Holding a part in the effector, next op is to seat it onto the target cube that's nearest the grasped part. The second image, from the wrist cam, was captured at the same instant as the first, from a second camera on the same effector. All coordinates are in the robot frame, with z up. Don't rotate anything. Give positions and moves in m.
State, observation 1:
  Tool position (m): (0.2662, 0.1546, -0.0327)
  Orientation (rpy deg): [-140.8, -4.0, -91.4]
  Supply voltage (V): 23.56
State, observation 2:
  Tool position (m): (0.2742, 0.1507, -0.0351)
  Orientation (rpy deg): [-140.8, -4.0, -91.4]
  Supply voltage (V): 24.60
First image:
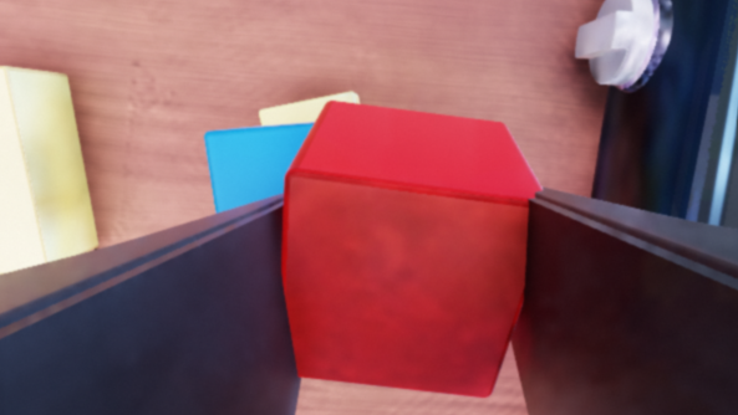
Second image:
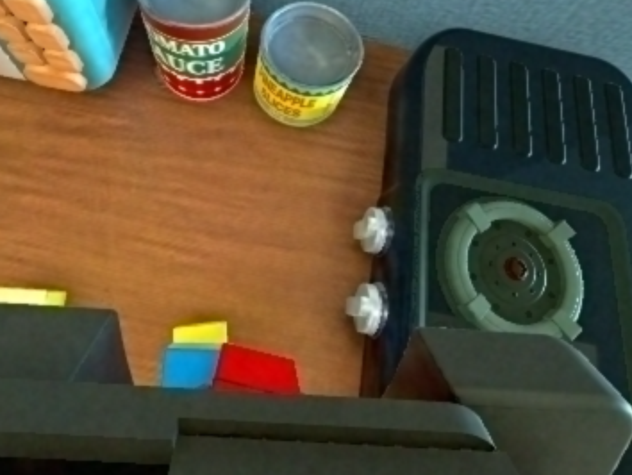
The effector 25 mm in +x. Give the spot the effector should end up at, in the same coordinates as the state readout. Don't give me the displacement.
(0.2992, 0.1507, -0.0351)
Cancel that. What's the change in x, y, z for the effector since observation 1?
(0.0080, -0.0039, -0.0024)
